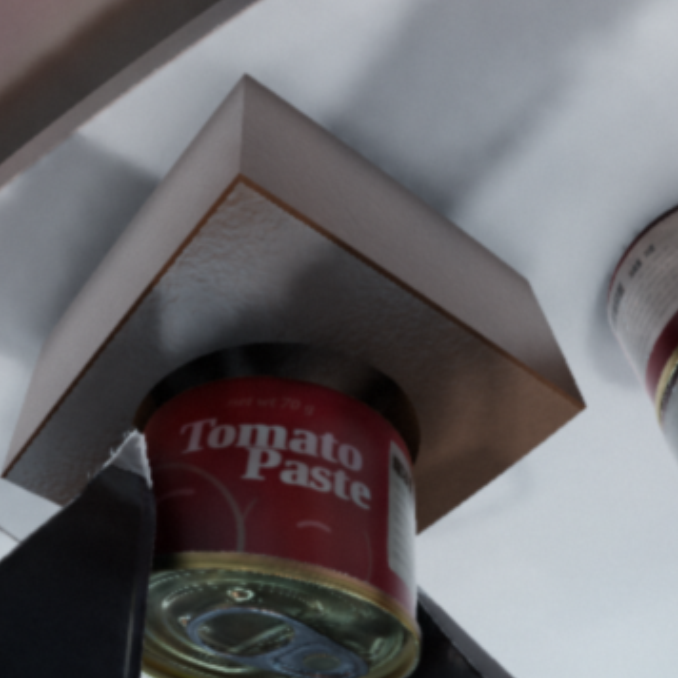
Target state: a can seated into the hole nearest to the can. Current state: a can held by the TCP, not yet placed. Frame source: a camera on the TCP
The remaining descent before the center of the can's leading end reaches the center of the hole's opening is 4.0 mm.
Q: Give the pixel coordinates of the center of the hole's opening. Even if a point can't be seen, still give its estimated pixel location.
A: (275, 453)

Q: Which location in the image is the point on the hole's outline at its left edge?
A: (131, 454)

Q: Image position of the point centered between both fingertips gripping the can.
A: (265, 520)

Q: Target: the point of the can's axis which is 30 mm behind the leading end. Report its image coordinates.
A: (256, 606)

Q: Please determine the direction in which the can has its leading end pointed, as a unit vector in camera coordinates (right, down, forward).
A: [0.09, -0.60, 0.79]

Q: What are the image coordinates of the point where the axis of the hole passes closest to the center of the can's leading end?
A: (276, 468)

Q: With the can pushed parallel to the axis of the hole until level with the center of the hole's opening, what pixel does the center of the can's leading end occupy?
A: (274, 452)

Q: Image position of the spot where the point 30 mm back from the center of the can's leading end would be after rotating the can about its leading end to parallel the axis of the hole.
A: (278, 603)

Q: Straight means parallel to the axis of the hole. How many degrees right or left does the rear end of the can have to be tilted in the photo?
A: 6.9° right.

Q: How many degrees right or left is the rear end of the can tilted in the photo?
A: 6.9° left.

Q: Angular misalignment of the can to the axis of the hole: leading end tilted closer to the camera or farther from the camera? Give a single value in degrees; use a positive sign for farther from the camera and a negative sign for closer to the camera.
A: -2.6

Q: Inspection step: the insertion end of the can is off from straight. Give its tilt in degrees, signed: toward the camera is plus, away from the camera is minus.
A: 2.6°

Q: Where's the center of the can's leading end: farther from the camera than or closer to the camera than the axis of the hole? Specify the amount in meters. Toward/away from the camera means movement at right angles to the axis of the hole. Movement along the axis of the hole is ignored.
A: Closer, 0.0002 m
